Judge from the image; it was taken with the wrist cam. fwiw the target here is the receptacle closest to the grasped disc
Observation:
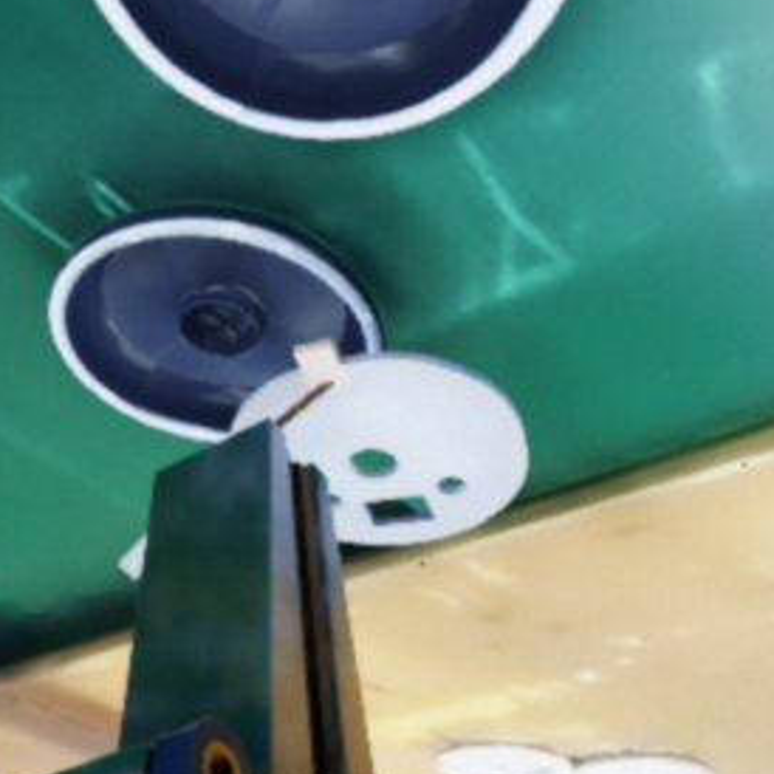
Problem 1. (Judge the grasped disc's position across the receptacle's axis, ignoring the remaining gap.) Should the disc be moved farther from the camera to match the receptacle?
Yes

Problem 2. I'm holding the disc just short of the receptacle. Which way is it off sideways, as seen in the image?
Right.

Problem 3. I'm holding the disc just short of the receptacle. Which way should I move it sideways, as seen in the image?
Left.
